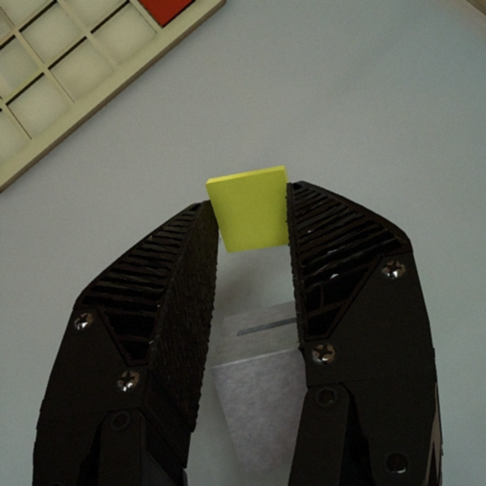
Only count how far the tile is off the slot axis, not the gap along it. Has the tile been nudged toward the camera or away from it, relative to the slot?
Away from it
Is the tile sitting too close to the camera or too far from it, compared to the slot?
Too far
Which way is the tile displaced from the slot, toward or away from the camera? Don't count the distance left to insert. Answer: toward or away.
away
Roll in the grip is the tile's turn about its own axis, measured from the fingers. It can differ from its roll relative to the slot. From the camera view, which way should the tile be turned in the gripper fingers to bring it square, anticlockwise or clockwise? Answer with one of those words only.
anticlockwise
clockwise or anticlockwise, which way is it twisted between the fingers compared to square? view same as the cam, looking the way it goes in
clockwise
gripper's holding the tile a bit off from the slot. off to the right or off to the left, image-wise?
to the right
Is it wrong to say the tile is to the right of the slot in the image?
No
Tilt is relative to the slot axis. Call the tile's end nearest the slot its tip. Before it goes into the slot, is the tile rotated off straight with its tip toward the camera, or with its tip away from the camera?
It's rotated with its tip away from the camera.
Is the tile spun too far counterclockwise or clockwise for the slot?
Clockwise
